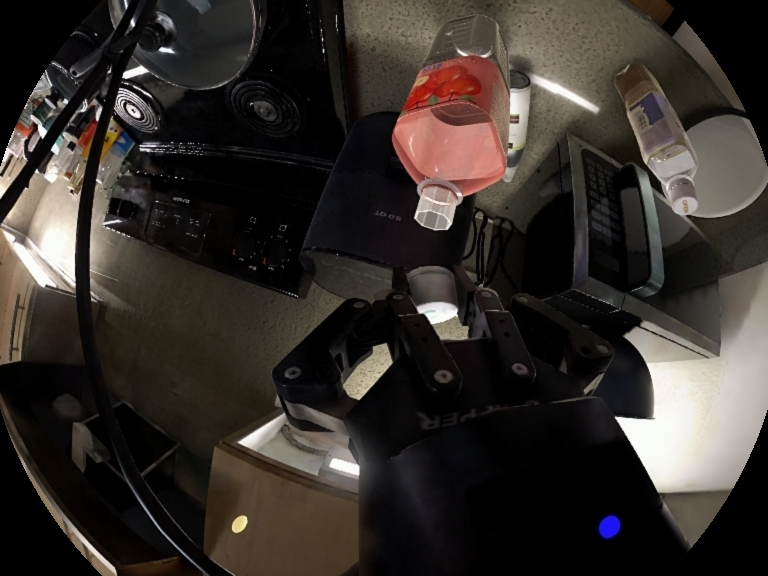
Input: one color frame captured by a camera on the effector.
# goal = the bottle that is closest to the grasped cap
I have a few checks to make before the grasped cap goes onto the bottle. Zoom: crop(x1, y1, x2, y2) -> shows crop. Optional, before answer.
crop(350, 210, 500, 360)
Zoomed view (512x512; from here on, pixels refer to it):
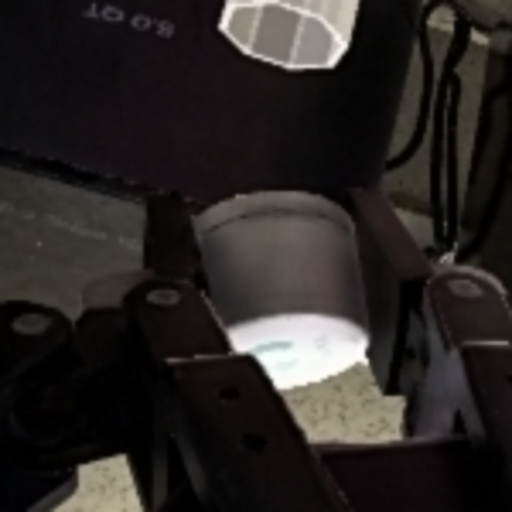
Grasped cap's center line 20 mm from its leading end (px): (281, 338)
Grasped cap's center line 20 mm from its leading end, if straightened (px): (239, 345)
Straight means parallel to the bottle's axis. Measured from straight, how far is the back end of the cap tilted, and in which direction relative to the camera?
17°, toward the camera
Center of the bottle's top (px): (282, 36)
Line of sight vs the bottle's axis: 61°
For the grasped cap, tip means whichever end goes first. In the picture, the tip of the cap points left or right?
left
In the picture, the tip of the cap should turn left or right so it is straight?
right
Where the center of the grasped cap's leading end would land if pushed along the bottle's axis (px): (316, 42)
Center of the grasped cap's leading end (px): (267, 238)
